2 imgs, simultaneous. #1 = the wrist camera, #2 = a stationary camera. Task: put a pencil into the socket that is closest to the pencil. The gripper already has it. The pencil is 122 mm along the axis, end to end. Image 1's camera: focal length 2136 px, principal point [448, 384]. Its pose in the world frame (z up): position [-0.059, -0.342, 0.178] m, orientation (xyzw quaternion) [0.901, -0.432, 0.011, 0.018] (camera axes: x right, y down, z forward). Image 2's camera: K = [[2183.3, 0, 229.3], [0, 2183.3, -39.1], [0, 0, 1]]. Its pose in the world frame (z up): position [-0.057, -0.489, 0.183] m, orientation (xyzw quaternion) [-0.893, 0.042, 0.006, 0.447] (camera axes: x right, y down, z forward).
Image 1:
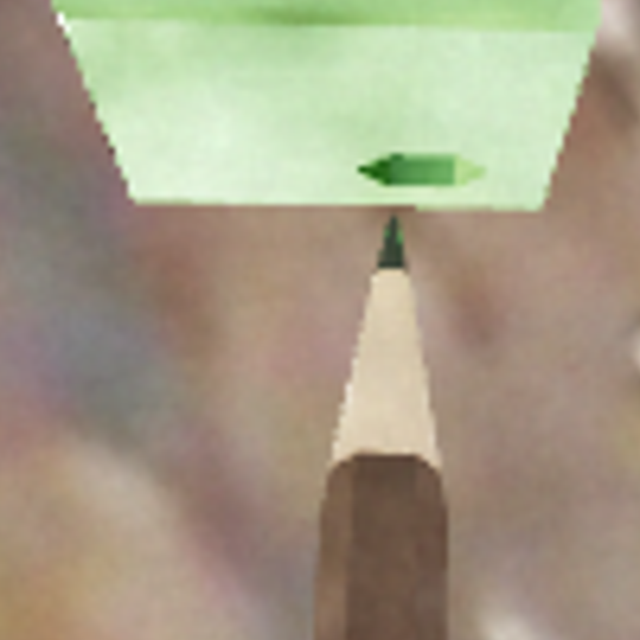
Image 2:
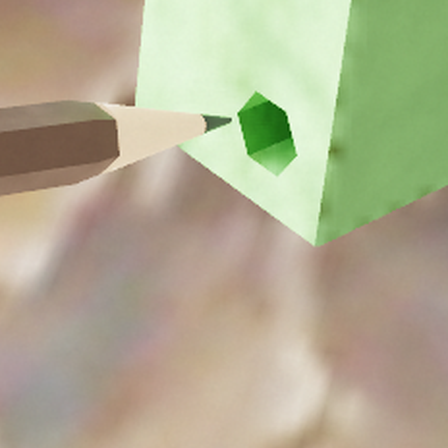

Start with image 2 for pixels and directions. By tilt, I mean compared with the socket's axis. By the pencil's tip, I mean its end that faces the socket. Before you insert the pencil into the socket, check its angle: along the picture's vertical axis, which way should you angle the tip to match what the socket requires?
Up
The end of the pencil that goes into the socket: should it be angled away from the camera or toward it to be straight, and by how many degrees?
Toward the camera, 9°
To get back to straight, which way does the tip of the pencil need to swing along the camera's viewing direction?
Toward the camera
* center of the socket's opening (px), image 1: [423, 171]
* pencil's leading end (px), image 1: [393, 216]
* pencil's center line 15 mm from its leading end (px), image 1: [385, 452]
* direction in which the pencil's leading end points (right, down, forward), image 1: [0.02, -0.92, 0.40]
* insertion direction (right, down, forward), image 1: [0.01, -0.98, 0.18]
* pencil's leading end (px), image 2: [229, 120]
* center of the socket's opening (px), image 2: [266, 134]
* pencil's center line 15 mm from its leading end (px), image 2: [106, 137]
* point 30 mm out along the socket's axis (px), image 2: [4, 245]
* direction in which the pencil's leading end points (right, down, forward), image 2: [0.71, -0.05, 0.70]
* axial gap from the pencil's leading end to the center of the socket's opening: 3.3 mm
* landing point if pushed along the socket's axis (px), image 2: [256, 109]
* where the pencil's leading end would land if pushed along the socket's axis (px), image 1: [394, 162]
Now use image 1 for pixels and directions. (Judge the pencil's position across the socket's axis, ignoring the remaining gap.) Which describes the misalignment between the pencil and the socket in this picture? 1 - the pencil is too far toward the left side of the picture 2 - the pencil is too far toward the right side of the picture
1
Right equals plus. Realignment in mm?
1.7 mm
